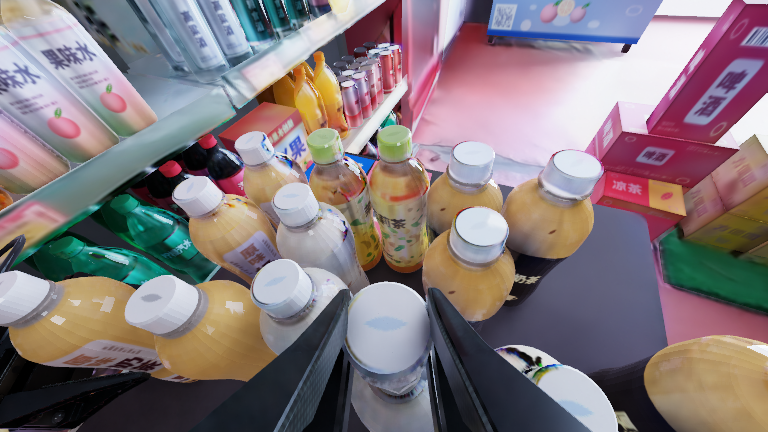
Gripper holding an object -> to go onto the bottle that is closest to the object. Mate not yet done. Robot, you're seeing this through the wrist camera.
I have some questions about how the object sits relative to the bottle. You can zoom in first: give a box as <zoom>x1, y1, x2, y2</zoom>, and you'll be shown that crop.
<zoom>320, 282, 470, 432</zoom>
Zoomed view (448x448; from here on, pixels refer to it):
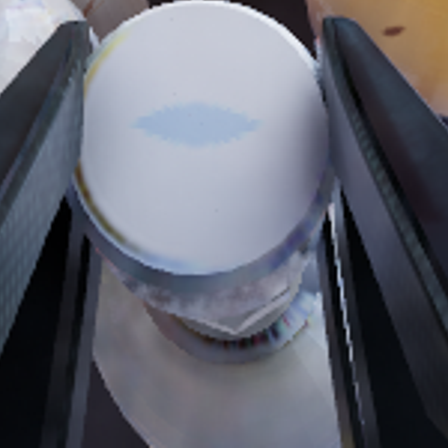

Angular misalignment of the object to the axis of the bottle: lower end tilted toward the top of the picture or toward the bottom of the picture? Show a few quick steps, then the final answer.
Lower end at (206, 173)
10 mm back along its center line: (201, 148)
If it were straight, that would be at (200, 152)
The difference has a component of 4.5 px toward the top of the picture
At about 9.23 px/mm, that's 4.5 / 9.23 = 0.5 mm
Its back end leans asin(0.5 / 10) = 3° that way, so its lower end points toward the bottom of the picture
Answer: Down

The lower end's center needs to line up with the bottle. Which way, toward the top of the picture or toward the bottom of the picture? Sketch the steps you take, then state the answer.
Lower end at (206, 173), bottle at (222, 228)
Gap along the axis ≈ 30.5 mm
Pushed straight on, it lands at (218, 218)
Its miss has a component of 10.4 px toward the top of the picture
Scale that way ≈ 7.2 px/mm
Offset = 10.4 / 7.2 = 1.4 mm
Answer: Down

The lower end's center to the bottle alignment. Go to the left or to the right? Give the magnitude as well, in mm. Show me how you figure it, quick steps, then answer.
Lower end at (206, 173), bottle at (222, 228)
Gap along the axis ≈ 30.5 mm
Pushed straight on, it lands at (218, 218)
Its miss has a component of 3.8 px to the left
Scale that way ≈ 6.39 px/mm
Offset = 3.8 / 6.39 = 0.6 mm
Answer: Right, 0.6 mm
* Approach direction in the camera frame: [0.08, 0.61, 0.79]
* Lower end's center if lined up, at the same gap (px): (211, 185)
